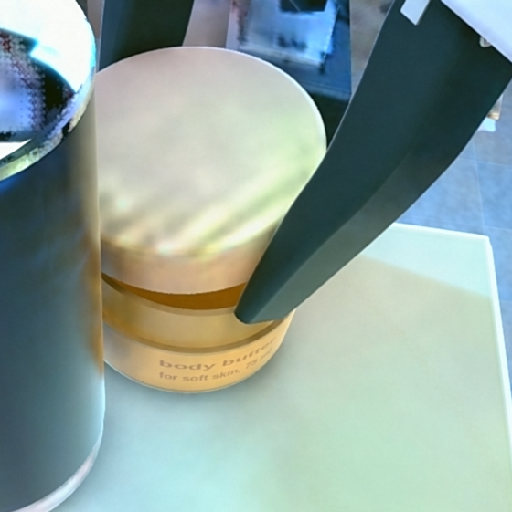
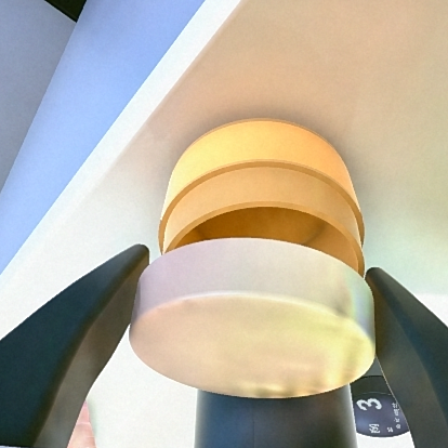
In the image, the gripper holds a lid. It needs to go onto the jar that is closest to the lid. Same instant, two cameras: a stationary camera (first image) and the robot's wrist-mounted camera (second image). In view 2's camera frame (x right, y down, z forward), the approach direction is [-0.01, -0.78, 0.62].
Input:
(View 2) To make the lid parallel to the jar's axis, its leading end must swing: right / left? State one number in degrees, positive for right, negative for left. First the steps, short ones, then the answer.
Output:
Leading end at (254, 305)
10 mm back along its center line: (252, 334)
If it were straight, that would be at (255, 331)
The difference has a component of 3.0 px left
At about 3.33 px/mm, that's 3.0 / 3.33 = 0.9 mm
Its rear end leans asin(0.9 / 10) = 5° that way, so its leading end points right
Final answer: -5

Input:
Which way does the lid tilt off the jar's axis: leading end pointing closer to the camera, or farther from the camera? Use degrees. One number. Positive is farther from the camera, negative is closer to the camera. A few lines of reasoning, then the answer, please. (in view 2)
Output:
If it were straight, the lid would be seen about 51° from end-on
It's seen about 61° from end-on
Its rear end leans 61 - 51 = 10° farther from the camera, so its leading end points closer to the camera
Final answer: -10
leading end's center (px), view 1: (193, 185)
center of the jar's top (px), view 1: (194, 221)
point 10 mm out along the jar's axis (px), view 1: (197, 197)
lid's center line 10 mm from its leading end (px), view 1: (189, 159)
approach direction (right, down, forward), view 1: [-0.21, 0.54, 0.81]
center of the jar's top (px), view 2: (262, 279)
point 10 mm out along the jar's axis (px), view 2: (263, 303)
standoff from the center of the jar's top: 11.7 mm
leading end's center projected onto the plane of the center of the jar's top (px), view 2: (253, 277)
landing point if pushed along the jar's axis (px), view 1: (191, 213)
